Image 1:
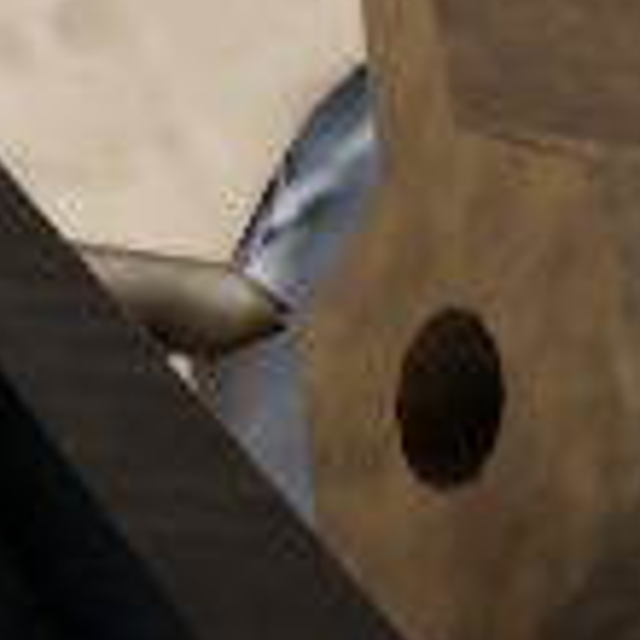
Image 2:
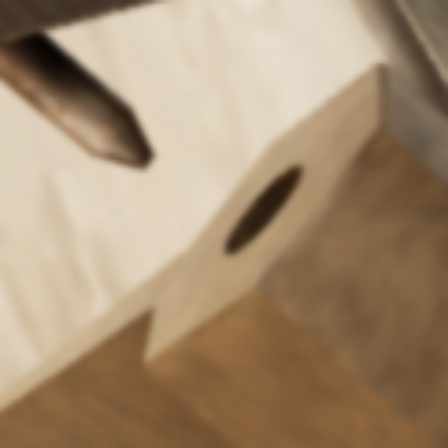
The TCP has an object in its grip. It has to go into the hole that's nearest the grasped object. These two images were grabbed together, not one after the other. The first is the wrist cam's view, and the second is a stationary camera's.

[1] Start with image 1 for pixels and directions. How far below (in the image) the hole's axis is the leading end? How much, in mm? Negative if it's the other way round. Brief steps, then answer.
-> Leading end at (282, 317), hole at (448, 399)
Gap along the axis ≈ 7.0 mm
Pushed straight in, it lands at (431, 330)
Its miss has a component of 67.9 px up in the image
Scale that way ≈ 24.93 px/mm
Offset = 67.9 / 24.93 = 2.7 mm
Final answer: -2.7

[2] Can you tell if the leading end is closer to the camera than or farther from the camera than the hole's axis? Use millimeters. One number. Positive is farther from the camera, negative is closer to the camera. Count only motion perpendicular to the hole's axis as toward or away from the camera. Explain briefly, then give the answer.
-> Image 1: leading end at (282, 317), hole at (448, 399)
Image 2: leading end at (149, 163), hole at (262, 210)
Let g be the gap along the axis, d the offset away from image 1's camera, and s the offset downward in image 1
s ≈ -2.7 mm
In image 1 it looks 6.7 mm out along the axis: 0.83 g + 0.56 d + 0.01 s = 6.7
In image 2 it looks 2.4 mm across the axis (down is positive): 0.93 d - 0.37 s = 2.4
Solving: g = 7.1 mm, d = 1.5 mm
Final answer: 1.5
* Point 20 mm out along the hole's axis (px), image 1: (2, 367)
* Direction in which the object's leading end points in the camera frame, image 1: [0.91, 0.12, 0.40]
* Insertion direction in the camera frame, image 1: [0.91, 0.08, 0.41]
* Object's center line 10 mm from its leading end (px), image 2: (25, 60)
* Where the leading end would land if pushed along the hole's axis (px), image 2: (232, 235)

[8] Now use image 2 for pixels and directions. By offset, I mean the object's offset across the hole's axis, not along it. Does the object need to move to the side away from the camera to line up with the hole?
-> No
